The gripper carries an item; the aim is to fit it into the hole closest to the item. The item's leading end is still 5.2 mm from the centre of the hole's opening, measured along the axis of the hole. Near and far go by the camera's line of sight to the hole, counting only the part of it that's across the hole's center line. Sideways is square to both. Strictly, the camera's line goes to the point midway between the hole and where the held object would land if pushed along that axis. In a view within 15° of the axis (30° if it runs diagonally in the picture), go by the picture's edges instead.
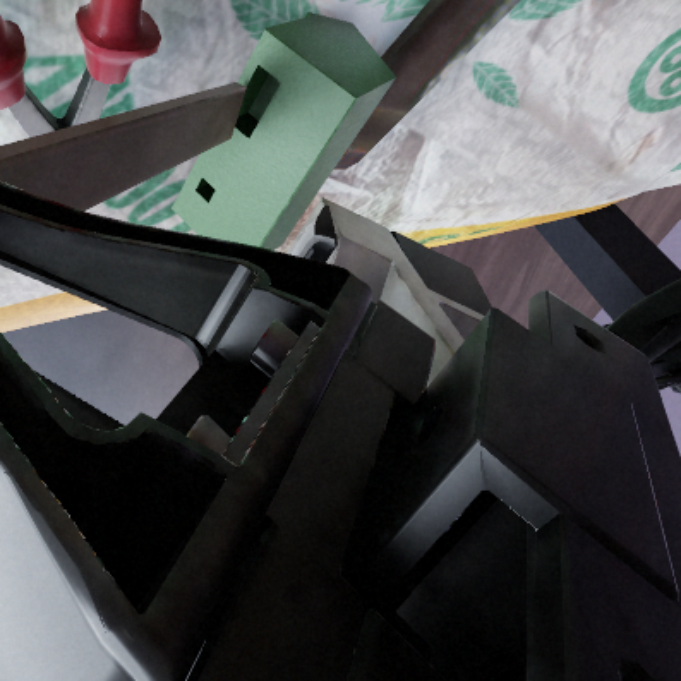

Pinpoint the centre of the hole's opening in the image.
[253, 102]
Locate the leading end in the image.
[233, 111]
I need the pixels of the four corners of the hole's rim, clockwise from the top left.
[258, 64], [281, 82], [249, 139], [228, 121]
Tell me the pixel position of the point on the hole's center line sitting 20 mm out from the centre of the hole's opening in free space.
[221, 116]
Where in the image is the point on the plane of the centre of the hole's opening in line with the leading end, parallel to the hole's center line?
[241, 107]
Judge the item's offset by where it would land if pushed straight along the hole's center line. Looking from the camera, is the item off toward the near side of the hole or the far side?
Far side
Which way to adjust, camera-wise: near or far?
Near.
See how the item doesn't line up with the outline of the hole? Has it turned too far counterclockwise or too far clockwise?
counterclockwise
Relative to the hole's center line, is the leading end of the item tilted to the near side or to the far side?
far side
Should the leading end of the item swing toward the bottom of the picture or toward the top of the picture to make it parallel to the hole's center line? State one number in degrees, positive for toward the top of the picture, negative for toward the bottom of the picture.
1
